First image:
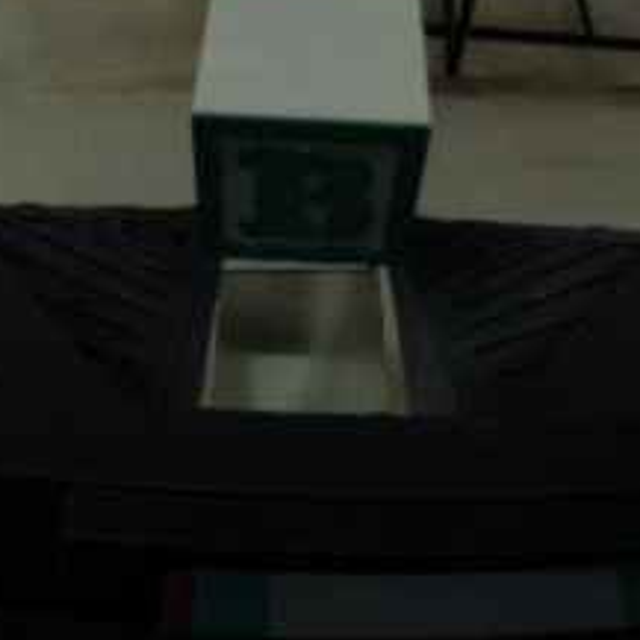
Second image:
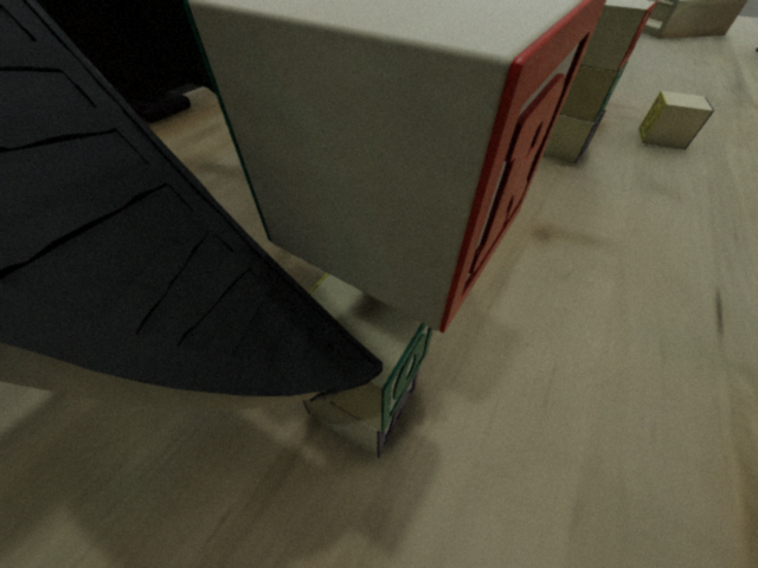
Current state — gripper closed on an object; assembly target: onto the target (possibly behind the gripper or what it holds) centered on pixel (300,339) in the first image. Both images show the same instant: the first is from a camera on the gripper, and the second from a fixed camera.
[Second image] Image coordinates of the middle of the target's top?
(360, 311)

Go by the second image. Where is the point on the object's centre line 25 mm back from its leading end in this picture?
(411, 40)

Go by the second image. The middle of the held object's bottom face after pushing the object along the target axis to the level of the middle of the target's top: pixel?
(393, 330)

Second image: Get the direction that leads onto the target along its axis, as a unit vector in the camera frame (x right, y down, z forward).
[0.00, 0.65, 0.76]

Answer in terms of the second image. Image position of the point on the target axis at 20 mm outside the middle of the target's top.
(356, 252)

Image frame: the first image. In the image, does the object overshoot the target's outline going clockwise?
Yes.

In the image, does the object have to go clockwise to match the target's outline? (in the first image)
No.

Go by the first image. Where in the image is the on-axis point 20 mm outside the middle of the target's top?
(301, 275)

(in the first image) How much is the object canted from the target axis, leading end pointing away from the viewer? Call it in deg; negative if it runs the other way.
-1

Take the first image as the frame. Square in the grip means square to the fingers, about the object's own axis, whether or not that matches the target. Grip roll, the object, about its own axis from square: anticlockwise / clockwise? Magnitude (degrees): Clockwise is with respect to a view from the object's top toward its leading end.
Clockwise, 1 degree

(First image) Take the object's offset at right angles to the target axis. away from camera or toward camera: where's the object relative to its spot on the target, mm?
away from camera, 9 mm

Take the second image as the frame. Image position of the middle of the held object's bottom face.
(399, 226)

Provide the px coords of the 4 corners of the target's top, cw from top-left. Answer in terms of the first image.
(217, 268), (379, 267), (391, 416), (211, 418)

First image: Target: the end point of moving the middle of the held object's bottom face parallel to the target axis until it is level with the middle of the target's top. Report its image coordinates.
(303, 294)

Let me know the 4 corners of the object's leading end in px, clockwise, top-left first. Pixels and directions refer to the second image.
(268, 242), (373, 159), (519, 211), (442, 335)

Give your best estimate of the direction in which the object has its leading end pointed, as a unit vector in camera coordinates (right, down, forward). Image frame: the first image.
[-0.02, 0.71, 0.71]

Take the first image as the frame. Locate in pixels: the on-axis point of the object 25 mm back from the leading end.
(313, 63)

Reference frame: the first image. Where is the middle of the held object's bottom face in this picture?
(305, 183)
